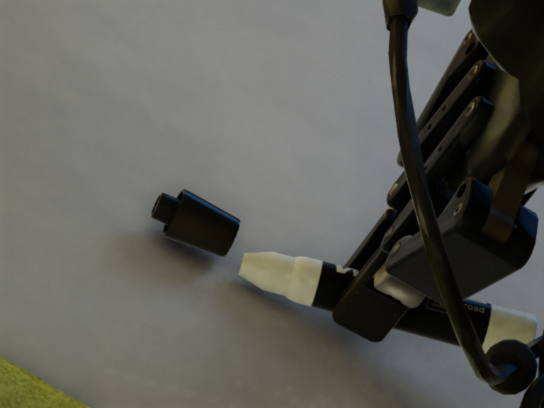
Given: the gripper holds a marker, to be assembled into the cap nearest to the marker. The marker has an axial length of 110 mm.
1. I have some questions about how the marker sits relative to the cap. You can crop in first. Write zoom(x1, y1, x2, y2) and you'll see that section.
zoom(180, 190, 390, 400)
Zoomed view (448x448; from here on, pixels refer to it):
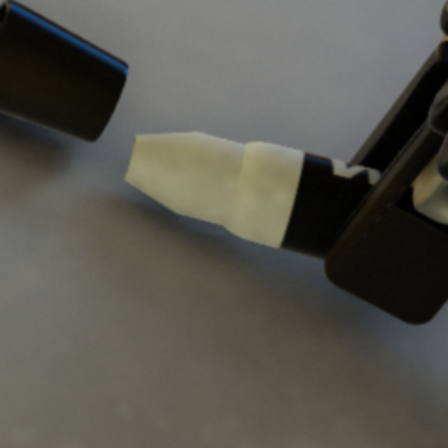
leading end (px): [130, 157]
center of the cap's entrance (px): [108, 102]
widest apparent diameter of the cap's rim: 85 px
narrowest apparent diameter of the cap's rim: 13 px
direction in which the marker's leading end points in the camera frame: [-0.97, -0.26, -0.03]
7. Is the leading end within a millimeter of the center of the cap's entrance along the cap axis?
no
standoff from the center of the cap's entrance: 7 mm
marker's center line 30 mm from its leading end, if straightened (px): [286, 227]
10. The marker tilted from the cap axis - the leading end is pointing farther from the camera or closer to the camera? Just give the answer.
farther
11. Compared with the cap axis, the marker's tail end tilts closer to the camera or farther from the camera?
closer
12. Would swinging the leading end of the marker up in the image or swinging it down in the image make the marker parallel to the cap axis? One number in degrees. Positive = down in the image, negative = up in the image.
-9
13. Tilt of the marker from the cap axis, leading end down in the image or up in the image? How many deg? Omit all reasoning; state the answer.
down, 9°
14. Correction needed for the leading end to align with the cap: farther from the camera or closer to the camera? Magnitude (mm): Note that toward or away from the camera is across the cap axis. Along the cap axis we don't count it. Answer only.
farther, 4 mm
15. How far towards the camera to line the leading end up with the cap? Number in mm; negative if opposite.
-4
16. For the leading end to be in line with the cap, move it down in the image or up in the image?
up
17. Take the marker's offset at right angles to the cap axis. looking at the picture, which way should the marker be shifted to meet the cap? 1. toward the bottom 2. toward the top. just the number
2
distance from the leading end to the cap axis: 8 mm
